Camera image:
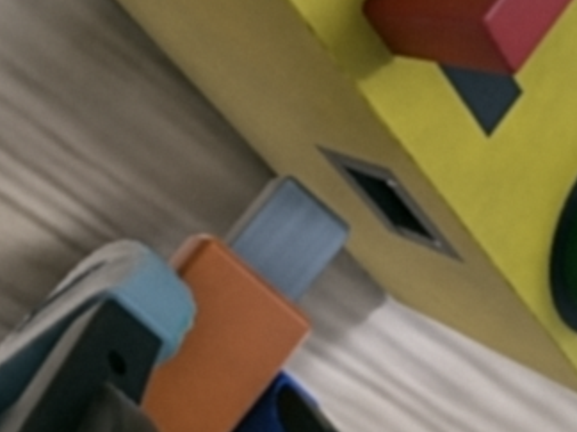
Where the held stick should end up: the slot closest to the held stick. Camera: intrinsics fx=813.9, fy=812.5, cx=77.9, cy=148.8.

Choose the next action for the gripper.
Twist the held stick 27° clockwise, as seen from its back end. Move the held stick 8 mm right and 5 mm to the far side. Then push it straight in.
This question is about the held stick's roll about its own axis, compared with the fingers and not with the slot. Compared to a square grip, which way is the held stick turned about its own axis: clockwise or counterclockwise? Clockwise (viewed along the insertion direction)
counterclockwise
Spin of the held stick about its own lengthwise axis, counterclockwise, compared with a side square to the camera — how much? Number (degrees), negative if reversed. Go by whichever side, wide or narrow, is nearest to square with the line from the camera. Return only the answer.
-17
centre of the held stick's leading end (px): (316, 199)
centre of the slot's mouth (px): (389, 203)
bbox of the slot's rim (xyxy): [346, 168, 432, 238]
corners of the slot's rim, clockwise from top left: (346, 168), (385, 181), (432, 238), (392, 222)
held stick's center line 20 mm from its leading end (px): (228, 307)
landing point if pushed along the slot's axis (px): (345, 162)
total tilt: 2°
